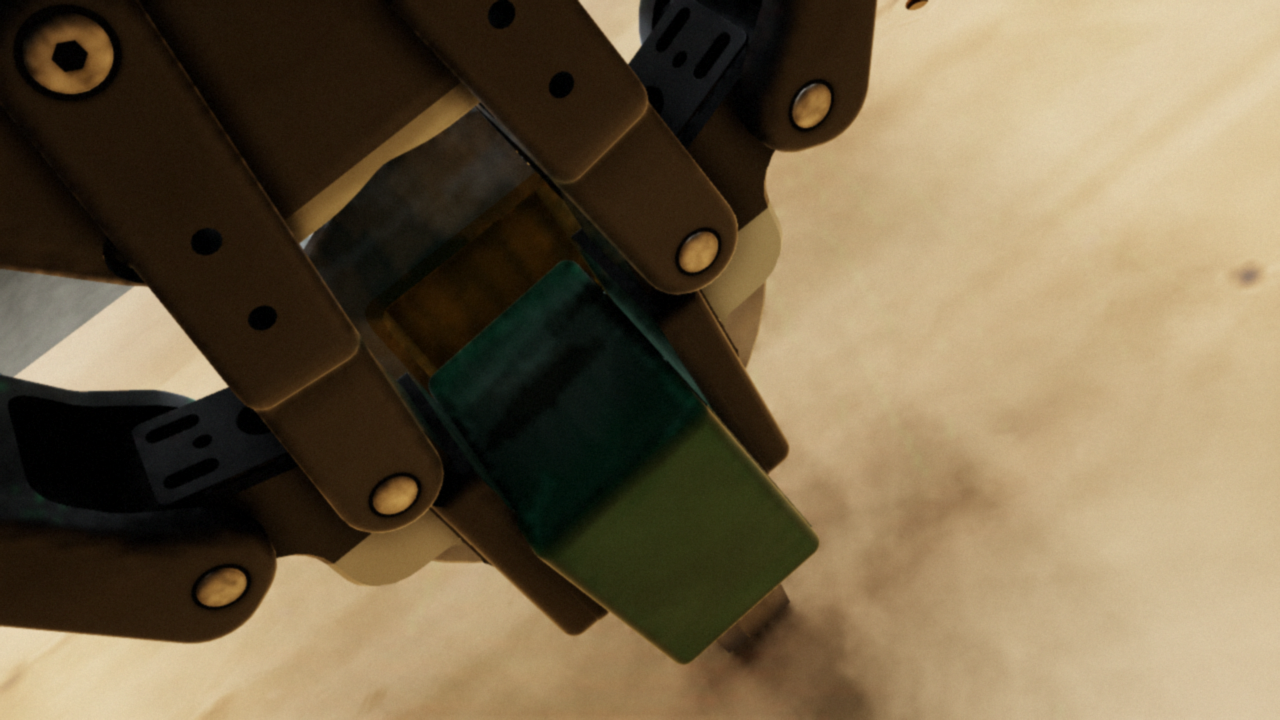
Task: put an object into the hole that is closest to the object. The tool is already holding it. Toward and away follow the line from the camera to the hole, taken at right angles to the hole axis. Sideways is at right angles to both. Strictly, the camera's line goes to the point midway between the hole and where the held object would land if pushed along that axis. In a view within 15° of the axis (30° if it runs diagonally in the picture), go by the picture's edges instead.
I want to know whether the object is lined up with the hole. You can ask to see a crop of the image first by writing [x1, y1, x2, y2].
[210, 80, 800, 670]
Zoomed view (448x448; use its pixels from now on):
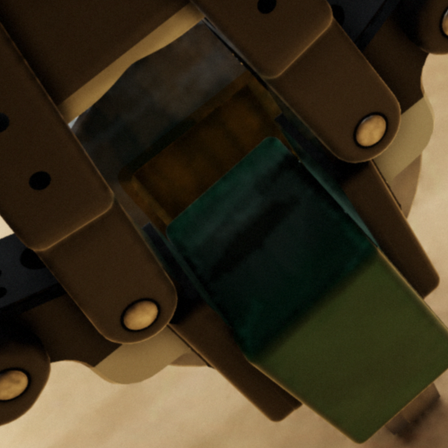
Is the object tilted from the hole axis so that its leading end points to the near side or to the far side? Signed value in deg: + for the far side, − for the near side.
-5
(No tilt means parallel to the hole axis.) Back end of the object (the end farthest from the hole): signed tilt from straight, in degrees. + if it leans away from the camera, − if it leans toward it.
5°
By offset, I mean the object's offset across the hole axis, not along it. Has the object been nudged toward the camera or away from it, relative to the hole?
Away from it
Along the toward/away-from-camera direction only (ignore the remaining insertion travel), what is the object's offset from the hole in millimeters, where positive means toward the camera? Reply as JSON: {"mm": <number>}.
{"mm": -6.0}
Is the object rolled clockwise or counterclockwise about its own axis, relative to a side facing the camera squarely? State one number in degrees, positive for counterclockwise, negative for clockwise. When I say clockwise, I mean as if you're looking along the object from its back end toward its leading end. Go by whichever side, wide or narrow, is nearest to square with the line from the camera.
5
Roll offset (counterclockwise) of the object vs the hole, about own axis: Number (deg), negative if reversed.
5
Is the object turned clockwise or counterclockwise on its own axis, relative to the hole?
Counterclockwise
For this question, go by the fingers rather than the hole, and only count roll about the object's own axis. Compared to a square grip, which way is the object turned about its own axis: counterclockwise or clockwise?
Counterclockwise
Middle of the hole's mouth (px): (251, 203)
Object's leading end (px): (270, 234)
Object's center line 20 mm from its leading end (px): (321, 298)
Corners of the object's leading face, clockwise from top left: (158, 227), (269, 129), (365, 239), (271, 323)
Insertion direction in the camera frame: [-0.46, -0.48, 0.75]
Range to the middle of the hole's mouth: 17.7 cm
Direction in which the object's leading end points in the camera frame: [-0.48, -0.54, 0.69]
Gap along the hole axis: 3.2 mm
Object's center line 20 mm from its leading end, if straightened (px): (318, 291)
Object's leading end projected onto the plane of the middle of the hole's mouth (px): (263, 225)
